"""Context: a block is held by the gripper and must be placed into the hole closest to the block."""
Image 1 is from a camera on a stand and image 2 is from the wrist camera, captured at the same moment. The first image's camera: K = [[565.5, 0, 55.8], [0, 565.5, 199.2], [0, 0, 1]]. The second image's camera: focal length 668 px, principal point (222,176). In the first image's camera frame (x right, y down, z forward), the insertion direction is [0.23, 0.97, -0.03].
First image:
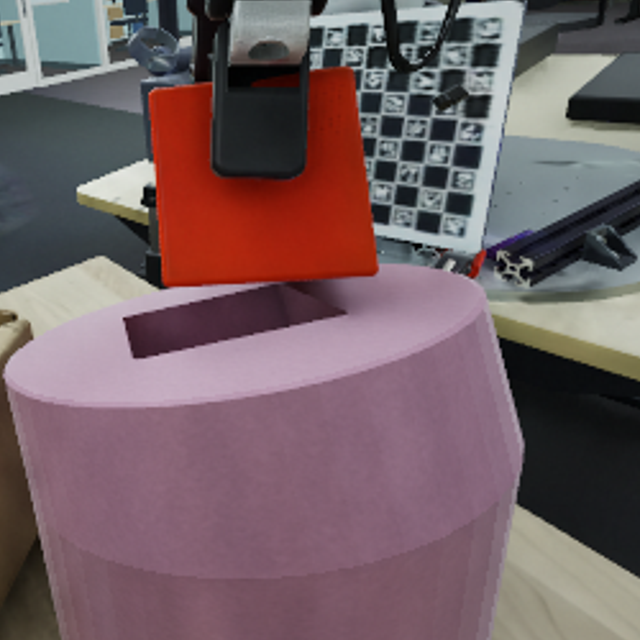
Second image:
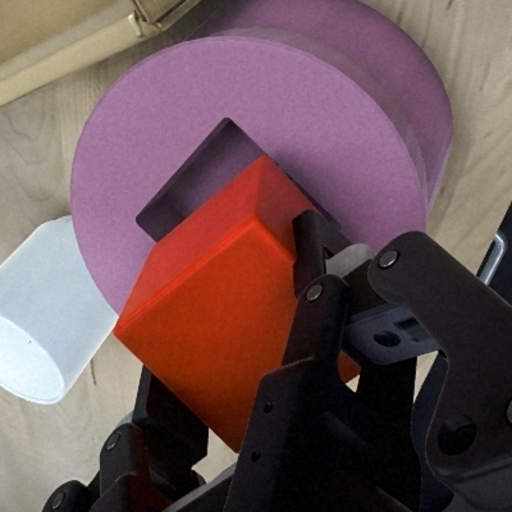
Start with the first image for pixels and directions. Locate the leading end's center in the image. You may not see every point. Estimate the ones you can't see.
(254,279)

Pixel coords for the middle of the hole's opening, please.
(217,315)

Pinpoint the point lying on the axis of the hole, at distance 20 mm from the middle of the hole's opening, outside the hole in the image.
(200,247)

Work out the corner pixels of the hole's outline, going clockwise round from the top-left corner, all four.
(122,317), (278,282), (351,313), (133,360)

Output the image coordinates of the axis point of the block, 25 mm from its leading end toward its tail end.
(245,193)

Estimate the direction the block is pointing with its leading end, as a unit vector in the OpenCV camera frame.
[0.07, 0.99, -0.12]

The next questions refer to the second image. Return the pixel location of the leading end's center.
(258,255)

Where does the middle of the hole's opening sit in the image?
(233,223)

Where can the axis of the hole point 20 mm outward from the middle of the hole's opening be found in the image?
(215,245)

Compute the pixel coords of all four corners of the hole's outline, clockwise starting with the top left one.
(226,114), (344,227), (240,322), (132,220)

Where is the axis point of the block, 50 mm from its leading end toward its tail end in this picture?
(246,339)

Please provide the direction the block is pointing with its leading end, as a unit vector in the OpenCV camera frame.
[0.11, -0.32, 0.94]

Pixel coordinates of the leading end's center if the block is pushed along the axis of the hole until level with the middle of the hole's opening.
(264,247)

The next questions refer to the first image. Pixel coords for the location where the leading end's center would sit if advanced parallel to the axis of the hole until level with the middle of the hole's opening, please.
(260,304)

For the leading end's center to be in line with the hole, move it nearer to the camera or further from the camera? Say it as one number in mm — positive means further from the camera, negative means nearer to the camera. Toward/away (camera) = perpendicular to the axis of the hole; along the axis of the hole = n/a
-4.0

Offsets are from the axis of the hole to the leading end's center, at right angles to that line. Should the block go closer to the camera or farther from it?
Closer

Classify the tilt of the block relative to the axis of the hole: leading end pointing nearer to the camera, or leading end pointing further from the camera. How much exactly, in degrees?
nearer, 8°

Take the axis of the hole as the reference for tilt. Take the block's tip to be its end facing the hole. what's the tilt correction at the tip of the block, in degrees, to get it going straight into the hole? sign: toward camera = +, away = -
-8°

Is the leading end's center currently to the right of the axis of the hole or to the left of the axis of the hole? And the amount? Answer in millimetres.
right, 12.5 mm

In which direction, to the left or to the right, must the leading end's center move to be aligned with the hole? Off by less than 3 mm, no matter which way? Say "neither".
left

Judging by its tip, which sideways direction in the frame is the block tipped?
Left

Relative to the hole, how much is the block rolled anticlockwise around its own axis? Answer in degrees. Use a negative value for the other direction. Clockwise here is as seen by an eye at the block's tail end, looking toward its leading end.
-7

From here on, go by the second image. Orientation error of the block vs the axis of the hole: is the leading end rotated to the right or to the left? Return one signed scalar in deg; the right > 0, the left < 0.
-11

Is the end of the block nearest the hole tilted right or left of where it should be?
left

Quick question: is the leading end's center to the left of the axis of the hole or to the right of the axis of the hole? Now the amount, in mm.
right, 10.9 mm

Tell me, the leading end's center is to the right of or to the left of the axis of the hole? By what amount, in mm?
right, 10.9 mm
